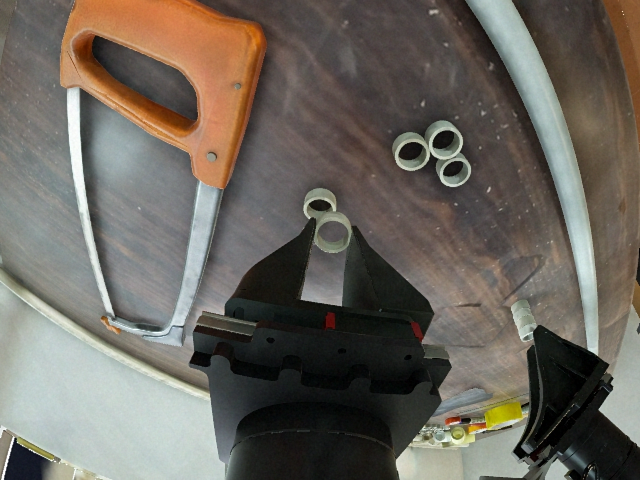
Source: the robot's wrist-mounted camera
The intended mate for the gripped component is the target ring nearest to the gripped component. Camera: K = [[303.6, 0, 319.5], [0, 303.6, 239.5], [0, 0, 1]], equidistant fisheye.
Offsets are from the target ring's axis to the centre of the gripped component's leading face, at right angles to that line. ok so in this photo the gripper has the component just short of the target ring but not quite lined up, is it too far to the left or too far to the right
too far to the right
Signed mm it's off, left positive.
-8.2 mm
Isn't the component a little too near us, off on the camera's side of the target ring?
Yes
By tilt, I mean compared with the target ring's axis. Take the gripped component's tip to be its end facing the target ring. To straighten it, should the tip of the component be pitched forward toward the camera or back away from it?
The tip should be pitched forward toward the camera.
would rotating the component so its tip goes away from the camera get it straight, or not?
no
